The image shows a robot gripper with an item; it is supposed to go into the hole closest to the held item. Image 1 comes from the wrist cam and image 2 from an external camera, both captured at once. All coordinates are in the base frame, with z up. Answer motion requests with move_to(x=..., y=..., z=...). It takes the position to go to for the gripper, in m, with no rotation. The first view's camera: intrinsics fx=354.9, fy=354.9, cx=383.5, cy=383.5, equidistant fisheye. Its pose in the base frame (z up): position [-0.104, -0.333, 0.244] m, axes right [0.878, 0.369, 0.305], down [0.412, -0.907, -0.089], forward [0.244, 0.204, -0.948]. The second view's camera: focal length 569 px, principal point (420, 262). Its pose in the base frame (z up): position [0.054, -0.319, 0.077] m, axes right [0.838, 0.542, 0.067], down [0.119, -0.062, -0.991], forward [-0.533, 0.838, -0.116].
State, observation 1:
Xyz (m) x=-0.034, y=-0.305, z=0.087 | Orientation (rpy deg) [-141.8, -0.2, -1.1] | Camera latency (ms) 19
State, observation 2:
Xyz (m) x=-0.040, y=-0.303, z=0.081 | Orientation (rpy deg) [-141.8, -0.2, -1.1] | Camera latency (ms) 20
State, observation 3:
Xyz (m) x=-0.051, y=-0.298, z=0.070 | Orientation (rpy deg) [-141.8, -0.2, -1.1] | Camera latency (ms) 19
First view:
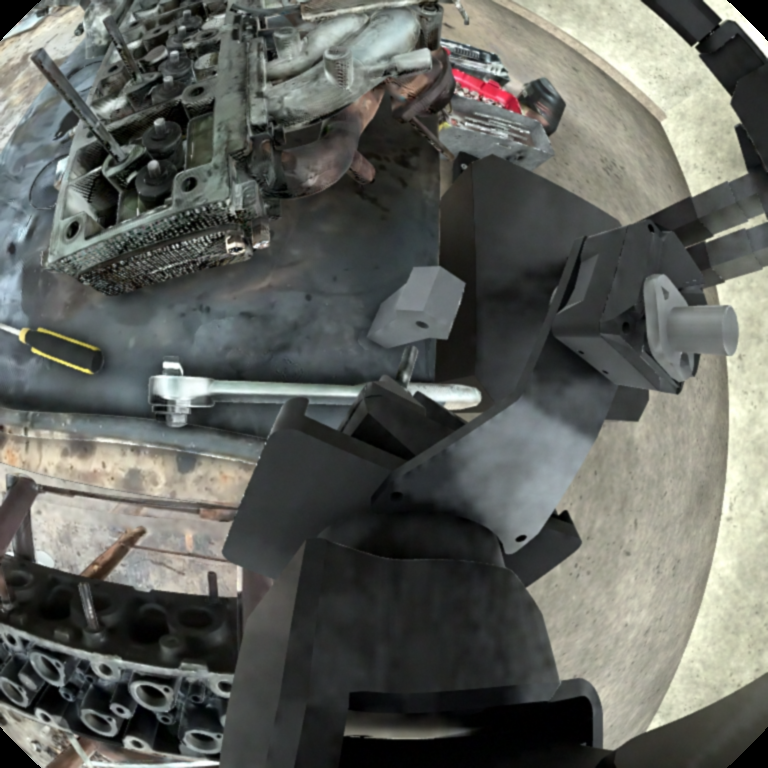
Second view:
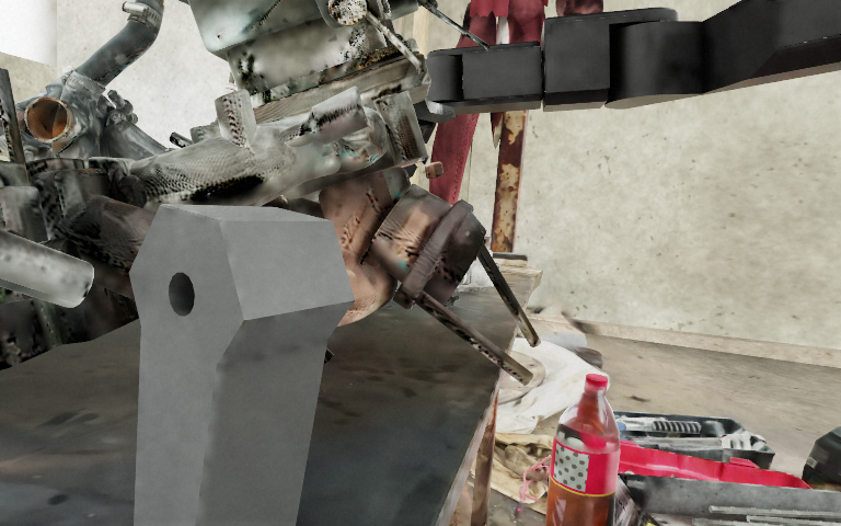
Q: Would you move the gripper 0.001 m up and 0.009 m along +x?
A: move_to(x=-0.042, y=-0.298, z=0.071)
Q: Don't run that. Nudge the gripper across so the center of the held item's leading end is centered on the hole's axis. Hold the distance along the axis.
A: move_to(x=-0.050, y=-0.298, z=0.067)
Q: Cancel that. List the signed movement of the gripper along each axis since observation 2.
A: x=-0.011, y=0.005, z=-0.011
